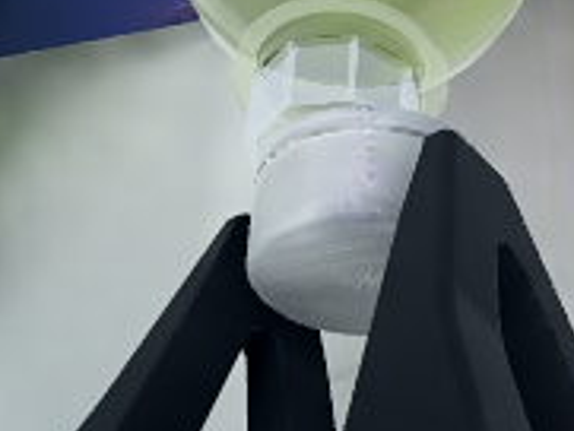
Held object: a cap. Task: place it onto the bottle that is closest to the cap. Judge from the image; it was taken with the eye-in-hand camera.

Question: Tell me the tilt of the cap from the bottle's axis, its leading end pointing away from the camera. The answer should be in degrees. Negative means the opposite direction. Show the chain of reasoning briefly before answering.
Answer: Leading end at (370, 179)
10 mm back along its center line: (368, 242)
If it were straight, that would be at (368, 238)
The difference has a component of 3.9 px further from the camera
At about 4.81 px/mm, that's 3.9 / 4.81 = 0.8 mm
Its rear end leans asin(0.8 / 10) = 5° that way, so its leading end points nearer to the camera
Answer: -5

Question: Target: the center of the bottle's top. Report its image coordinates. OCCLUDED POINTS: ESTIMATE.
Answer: (333, 155)

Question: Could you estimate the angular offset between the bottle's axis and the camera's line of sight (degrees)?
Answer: 48 degrees

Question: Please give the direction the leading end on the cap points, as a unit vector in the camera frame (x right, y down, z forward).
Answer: [0.04, -0.75, 0.66]
